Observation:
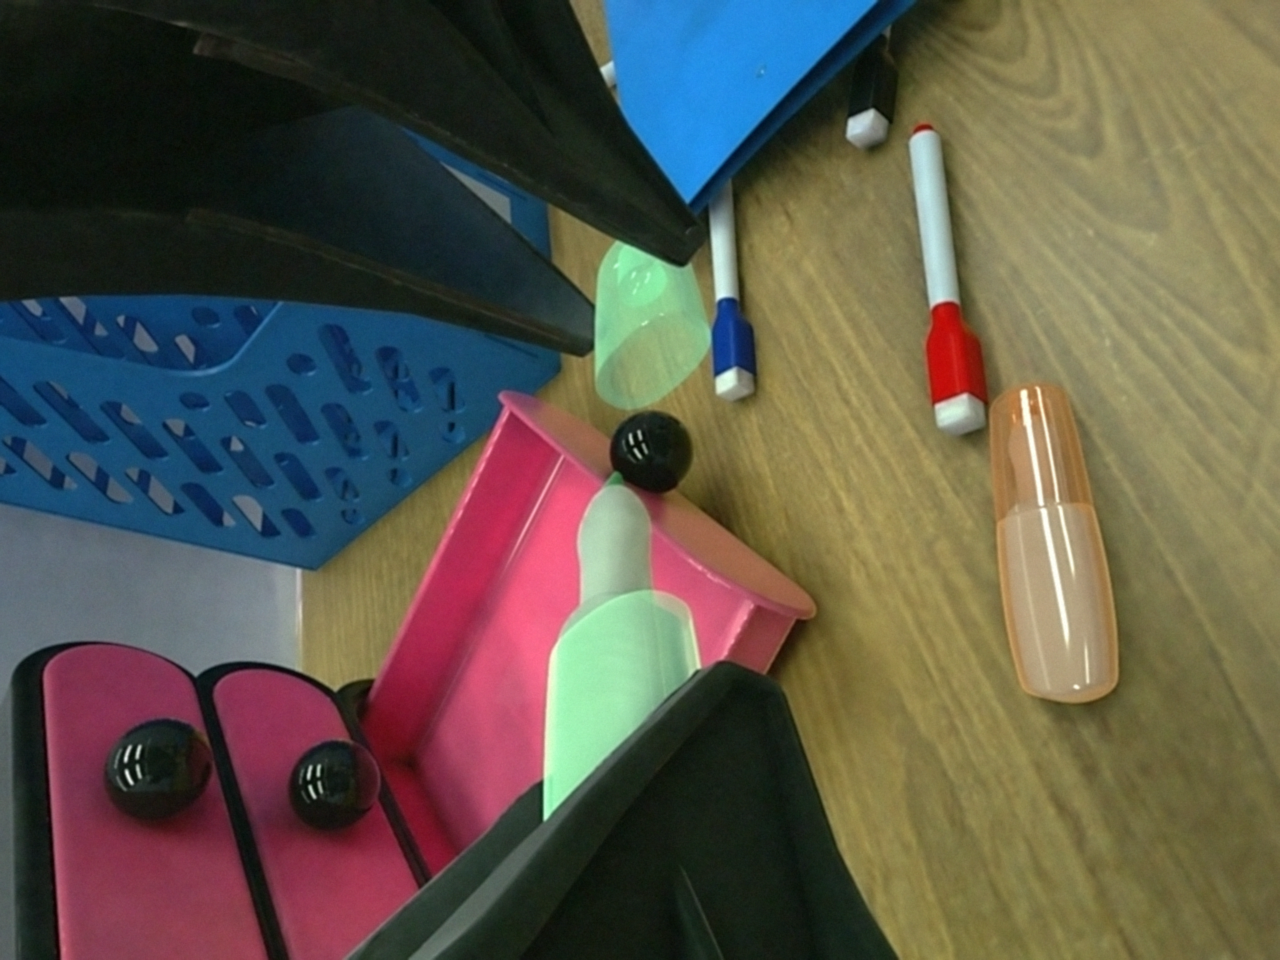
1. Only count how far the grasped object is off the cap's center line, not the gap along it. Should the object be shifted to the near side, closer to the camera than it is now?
Yes
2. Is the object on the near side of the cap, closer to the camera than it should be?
No
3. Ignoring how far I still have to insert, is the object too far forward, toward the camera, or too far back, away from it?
It's too far back.
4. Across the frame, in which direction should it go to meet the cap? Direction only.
right
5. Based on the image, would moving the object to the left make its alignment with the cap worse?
Yes
